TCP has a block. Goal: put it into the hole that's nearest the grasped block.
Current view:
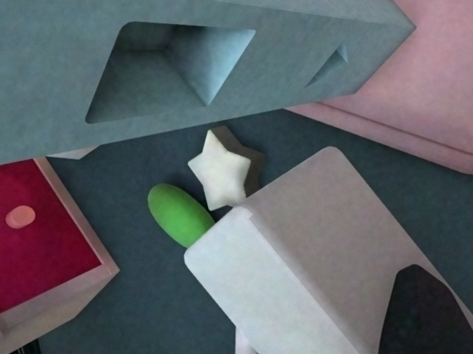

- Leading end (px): [258, 193]
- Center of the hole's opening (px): [176, 73]
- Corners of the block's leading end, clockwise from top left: [173, 258], [235, 201], [331, 138], [272, 190]
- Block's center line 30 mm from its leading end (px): [352, 310]
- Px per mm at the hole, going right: 4.9
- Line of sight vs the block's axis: 86°
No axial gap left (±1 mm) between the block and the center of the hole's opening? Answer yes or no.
No
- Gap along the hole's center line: 30.3 mm
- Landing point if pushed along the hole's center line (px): [170, 80]
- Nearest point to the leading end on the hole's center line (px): [266, 187]
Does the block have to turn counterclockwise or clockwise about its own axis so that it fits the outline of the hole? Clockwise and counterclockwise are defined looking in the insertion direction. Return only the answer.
Clockwise
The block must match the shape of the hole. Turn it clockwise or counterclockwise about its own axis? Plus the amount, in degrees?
Clockwise, 3°
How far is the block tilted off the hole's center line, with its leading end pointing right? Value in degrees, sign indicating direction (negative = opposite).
-1
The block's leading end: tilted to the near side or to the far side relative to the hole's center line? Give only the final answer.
Near side
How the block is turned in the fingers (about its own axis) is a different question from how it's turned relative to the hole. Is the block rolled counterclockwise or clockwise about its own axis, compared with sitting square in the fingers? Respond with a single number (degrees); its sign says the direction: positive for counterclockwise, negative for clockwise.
-1
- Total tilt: 7°
